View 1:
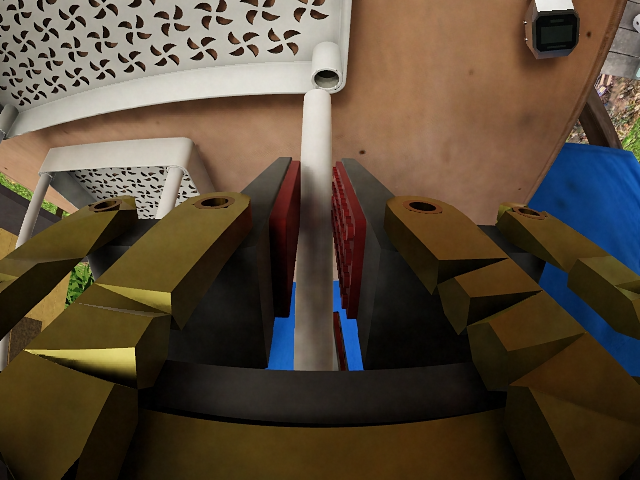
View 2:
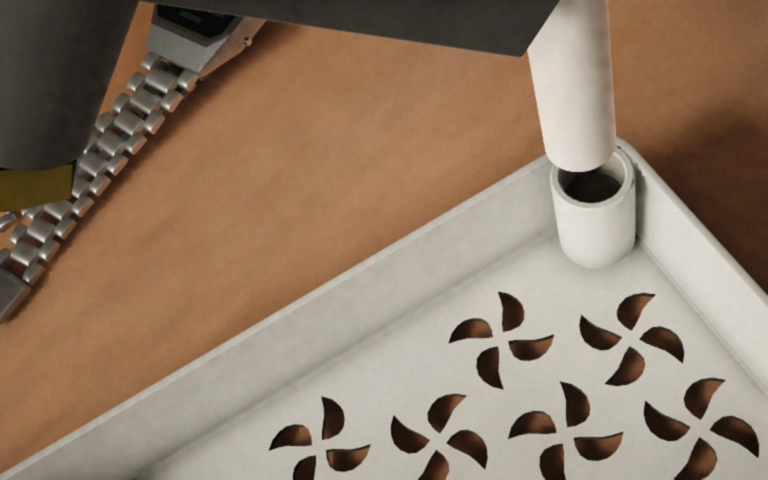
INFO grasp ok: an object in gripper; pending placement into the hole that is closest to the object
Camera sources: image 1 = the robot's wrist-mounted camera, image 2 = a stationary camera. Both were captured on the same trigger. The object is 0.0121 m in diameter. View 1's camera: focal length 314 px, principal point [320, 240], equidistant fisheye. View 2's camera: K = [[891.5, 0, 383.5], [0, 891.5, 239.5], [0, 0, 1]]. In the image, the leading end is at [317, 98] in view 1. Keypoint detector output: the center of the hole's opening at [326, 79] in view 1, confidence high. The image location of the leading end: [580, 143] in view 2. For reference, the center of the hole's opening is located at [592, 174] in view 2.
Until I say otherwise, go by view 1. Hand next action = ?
Move the object 4.1 mm to the right and 4.1 mm away from the viewer. Then push it straight in.
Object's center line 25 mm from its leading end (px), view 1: [316, 139]
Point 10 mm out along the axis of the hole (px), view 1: [326, 92]
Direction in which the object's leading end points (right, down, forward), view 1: [0.01, -0.93, 0.36]
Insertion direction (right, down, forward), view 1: [0.03, -0.93, 0.36]
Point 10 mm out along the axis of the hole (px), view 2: [589, 145]
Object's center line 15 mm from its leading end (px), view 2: [573, 89]
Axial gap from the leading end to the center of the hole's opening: 18.6 mm
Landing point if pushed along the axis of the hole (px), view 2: [585, 199]
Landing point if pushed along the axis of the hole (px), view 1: [318, 73]
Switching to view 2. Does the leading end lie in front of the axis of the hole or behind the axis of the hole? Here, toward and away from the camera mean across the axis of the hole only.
In front
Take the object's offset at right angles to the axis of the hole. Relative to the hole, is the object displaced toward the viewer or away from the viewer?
Toward the viewer
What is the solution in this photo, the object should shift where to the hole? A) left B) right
B
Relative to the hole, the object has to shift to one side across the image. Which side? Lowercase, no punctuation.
right
